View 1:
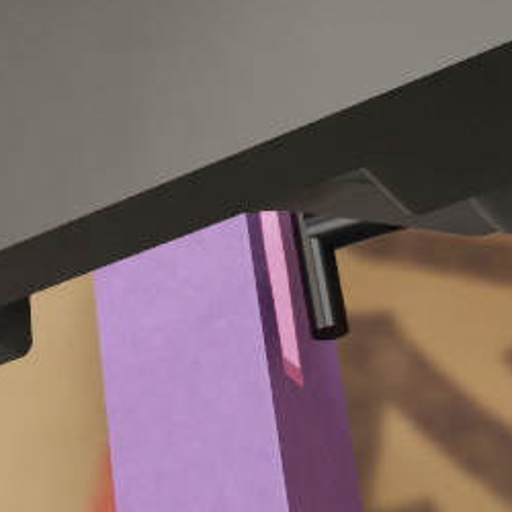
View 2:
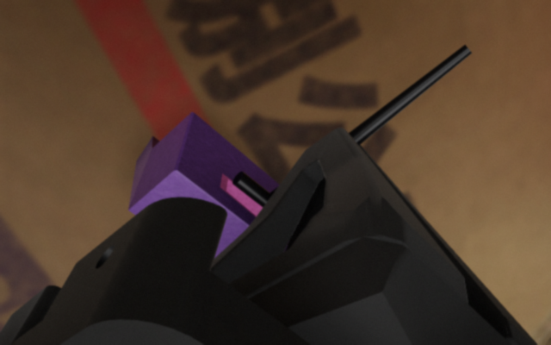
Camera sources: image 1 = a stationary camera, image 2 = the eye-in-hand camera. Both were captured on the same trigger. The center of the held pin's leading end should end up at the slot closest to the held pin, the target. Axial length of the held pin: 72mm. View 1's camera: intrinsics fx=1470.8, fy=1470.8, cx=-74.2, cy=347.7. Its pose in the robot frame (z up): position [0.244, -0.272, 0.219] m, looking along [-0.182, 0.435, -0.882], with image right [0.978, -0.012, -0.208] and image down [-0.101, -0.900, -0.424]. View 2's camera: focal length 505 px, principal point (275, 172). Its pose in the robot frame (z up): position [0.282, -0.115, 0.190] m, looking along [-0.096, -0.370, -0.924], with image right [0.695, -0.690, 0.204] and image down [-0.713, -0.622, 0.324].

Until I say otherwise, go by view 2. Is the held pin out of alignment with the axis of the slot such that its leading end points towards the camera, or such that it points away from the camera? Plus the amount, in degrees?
Towards, 1°
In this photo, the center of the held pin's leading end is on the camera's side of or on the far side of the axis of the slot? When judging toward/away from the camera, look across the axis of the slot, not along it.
Camera's side
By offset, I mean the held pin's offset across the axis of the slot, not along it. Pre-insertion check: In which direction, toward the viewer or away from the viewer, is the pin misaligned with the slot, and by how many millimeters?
Toward the viewer, 2.2 mm
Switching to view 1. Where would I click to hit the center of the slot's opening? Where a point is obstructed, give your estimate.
(275, 257)
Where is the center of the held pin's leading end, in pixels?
(293, 237)
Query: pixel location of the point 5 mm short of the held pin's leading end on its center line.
(331, 226)
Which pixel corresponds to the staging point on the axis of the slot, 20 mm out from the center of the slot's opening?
(431, 212)
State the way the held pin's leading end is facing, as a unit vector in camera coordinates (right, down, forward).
[-0.86, 0.25, 0.45]
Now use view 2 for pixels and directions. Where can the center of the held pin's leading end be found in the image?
(265, 208)
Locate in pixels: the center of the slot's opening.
(261, 212)
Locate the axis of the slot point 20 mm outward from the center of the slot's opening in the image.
(309, 177)
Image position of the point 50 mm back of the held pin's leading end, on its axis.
(396, 105)
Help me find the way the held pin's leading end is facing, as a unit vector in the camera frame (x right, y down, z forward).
[-0.71, 0.58, 0.39]
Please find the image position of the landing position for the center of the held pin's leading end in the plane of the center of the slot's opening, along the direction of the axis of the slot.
(258, 213)
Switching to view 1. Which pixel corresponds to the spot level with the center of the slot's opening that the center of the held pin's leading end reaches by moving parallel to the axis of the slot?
(269, 244)
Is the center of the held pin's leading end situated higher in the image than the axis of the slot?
Yes
